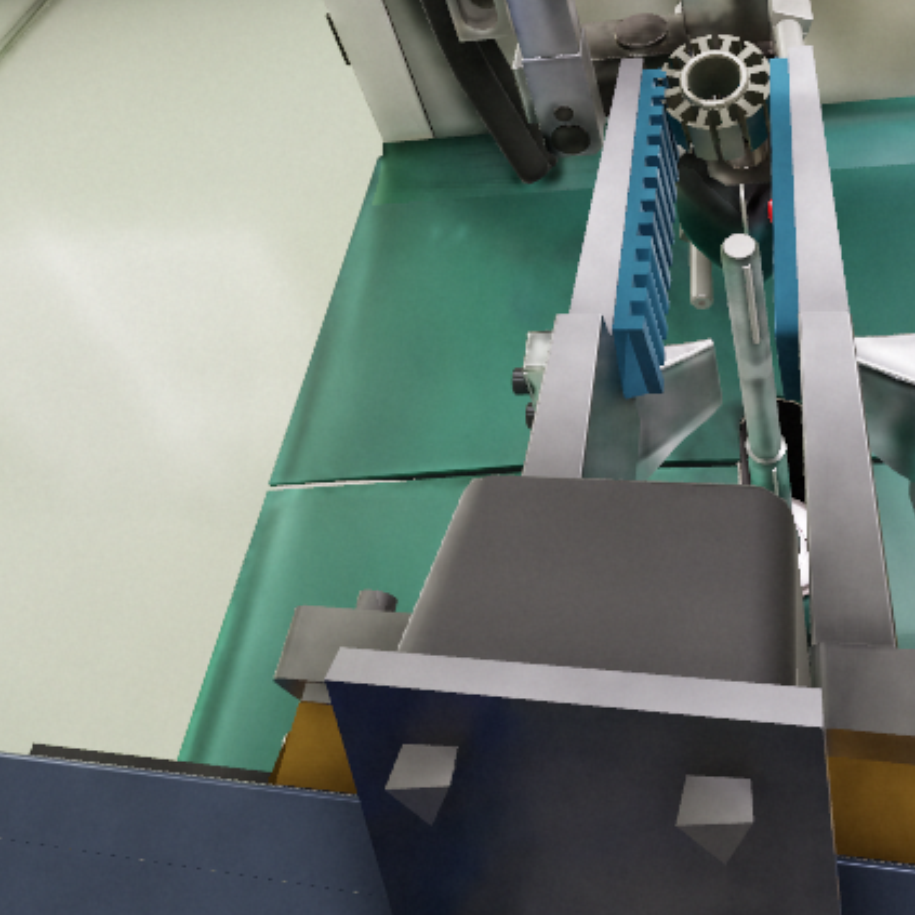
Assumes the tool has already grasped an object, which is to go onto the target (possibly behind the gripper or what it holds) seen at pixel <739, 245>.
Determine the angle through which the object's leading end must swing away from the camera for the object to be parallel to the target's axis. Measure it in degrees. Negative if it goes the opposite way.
-15.3
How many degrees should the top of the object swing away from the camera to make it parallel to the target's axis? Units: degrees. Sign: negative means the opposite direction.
15.3
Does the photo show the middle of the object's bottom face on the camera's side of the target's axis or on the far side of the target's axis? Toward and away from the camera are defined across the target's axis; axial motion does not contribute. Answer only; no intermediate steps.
camera's side
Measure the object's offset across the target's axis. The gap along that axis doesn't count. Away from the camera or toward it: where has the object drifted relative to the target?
Toward it
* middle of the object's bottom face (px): [722, 116]
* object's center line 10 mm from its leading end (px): [714, 82]
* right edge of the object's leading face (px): [776, 108]
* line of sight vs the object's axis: 32.6°
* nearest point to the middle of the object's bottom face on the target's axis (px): [718, 92]
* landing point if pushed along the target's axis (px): [742, 270]
